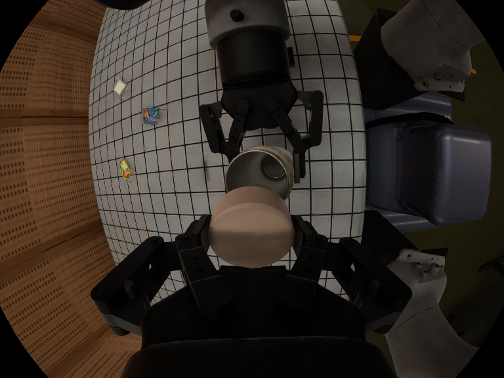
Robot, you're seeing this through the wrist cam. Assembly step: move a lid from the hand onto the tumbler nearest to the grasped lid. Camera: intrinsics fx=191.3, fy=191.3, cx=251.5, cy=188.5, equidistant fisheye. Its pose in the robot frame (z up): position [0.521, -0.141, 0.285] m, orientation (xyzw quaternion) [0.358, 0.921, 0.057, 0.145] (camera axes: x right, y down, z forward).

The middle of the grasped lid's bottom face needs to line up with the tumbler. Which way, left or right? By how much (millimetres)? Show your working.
Leading end at (251, 220), tumbler at (255, 182)
Gap along the axis ≈ 12.0 mm
Pushed straight on, it lands at (254, 215)
Its miss has a component of 1.1 px left
Scale that way ≈ 1.14 px/mm
Offset = 1.1 / 1.14 = 1.0 mm
=> 1.0 mm right
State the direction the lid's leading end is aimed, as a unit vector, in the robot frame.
[-0.02, -0.35, -0.94]
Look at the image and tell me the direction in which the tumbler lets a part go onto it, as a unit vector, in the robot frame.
[0.00, 0.00, -1.00]
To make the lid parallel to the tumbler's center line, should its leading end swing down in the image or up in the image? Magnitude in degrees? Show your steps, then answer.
Leading end at (251, 220)
20 mm back along its center line: (251, 236)
If it were straight, that would be at (244, 230)
The difference has a component of 6.4 px down in the image
At about 1.21 px/mm, that's 6.4 / 1.21 = 5.3 mm
Its tail end leans asin(5.3 / 20) = 15° that way, so its leading end points up in the image
=> 15° down
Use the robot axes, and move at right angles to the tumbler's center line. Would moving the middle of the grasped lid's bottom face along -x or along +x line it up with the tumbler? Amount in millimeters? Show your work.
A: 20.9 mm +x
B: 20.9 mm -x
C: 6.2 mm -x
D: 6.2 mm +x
Move right ≈ 1.0 mm, along [-0.72, 0.69, 0.00]
Move down in the image ≈ -29.3 mm, along [0.69, 0.72, 0.00]
x: 1.0 × -0.72 + -29.3 × 0.69 = -20.9 mm
=> B
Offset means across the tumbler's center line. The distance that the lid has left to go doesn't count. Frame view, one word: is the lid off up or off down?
down
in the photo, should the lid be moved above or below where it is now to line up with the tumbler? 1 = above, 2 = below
1
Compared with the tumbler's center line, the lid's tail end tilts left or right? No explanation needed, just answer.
right
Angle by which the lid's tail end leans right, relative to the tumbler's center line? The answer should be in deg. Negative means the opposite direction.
13
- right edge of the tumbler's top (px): (289, 184)
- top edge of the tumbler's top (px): (255, 149)
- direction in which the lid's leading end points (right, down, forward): [-0.01, -0.47, 0.89]
